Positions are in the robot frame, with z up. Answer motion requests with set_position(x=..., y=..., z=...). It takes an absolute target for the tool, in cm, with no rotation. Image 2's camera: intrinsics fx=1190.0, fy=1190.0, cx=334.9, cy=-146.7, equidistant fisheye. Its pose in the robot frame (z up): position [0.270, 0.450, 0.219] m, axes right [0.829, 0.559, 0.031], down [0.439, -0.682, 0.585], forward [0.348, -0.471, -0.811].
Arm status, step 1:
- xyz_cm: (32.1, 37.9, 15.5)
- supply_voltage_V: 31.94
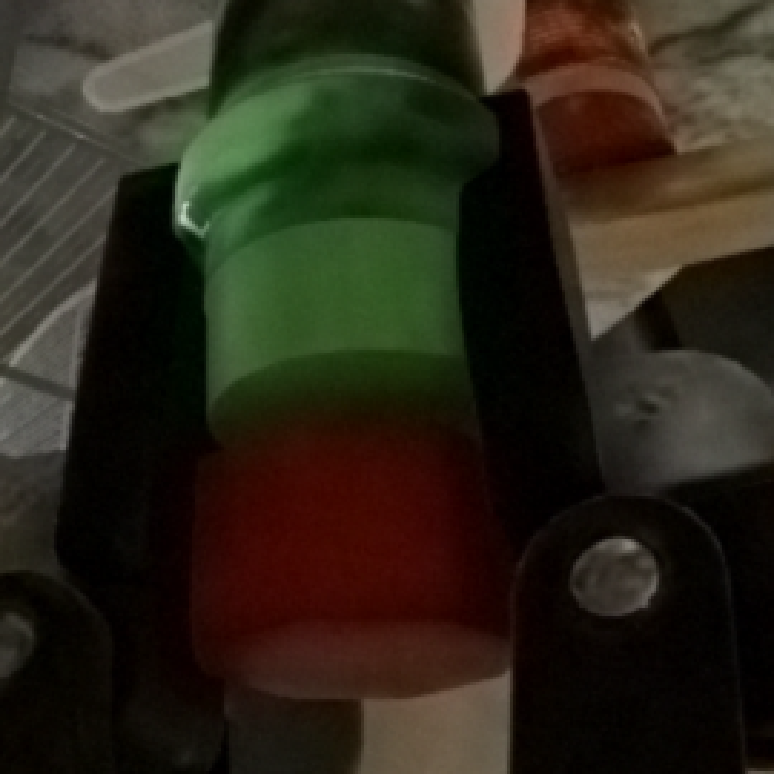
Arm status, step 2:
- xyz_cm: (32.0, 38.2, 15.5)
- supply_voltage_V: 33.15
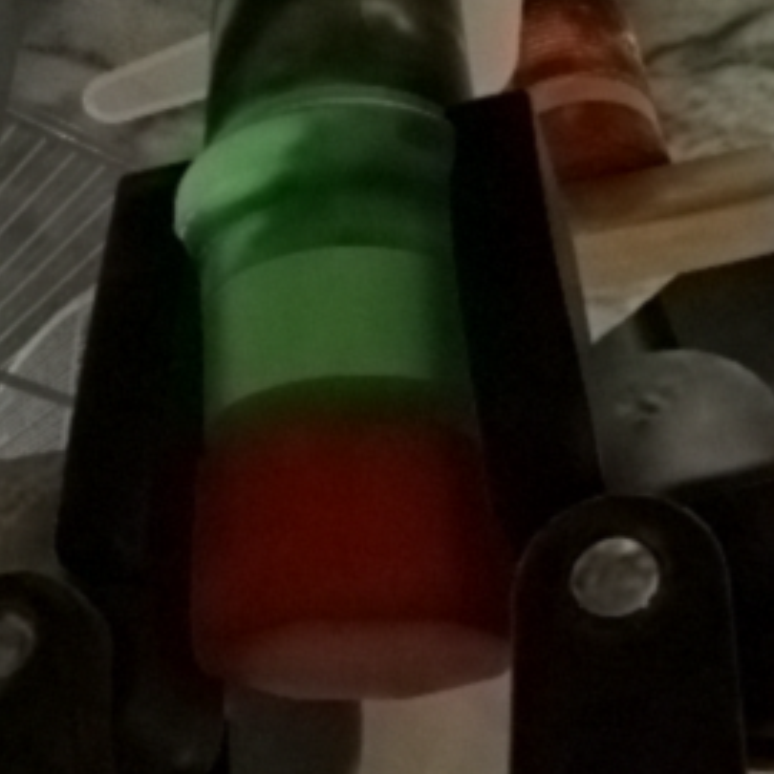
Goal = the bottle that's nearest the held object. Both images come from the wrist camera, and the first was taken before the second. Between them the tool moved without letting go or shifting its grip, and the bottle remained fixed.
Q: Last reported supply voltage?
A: 33.15 V

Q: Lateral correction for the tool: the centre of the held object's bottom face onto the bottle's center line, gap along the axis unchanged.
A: set_position(x=31.9, y=38.3, z=15.5)
